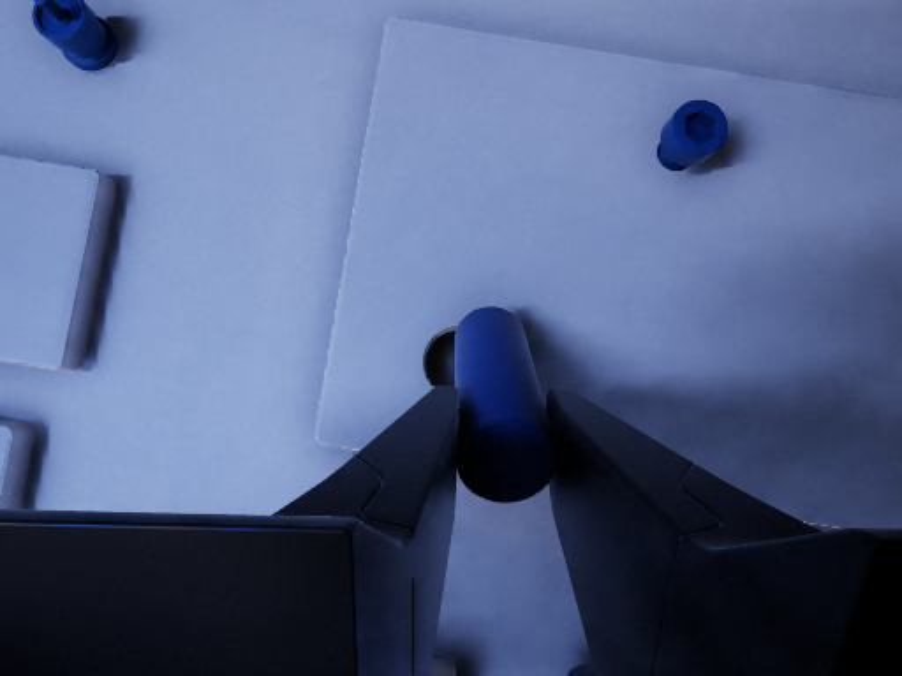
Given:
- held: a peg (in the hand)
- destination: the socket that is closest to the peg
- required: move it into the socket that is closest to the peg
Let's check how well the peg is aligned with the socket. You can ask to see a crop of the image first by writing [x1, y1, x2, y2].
[270, 110, 690, 530]
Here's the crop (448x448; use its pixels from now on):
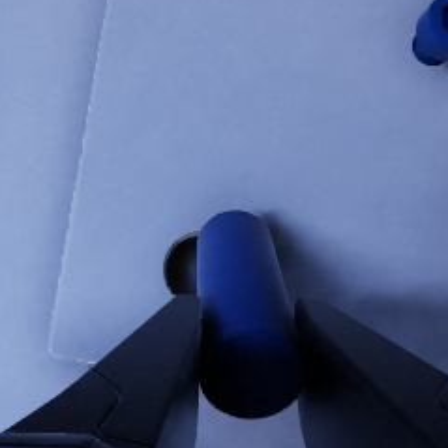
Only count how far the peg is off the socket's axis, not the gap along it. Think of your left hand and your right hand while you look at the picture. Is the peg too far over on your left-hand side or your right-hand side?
It's too far over on the right-hand side.
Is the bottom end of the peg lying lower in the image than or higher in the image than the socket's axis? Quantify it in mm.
higher, 5.1 mm
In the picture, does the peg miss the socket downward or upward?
It misses upward in the picture.
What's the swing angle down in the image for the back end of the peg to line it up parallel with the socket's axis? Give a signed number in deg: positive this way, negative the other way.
-27
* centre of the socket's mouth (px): (201, 269)
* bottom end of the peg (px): (234, 244)
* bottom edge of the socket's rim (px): (201, 307)
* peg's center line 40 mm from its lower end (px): (248, 344)
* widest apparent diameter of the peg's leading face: 75 px
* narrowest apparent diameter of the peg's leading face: 68 px
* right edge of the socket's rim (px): (239, 269)
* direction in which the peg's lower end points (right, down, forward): [0.00, -0.40, 0.92]
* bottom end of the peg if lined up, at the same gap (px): (202, 268)
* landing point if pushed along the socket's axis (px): (232, 246)
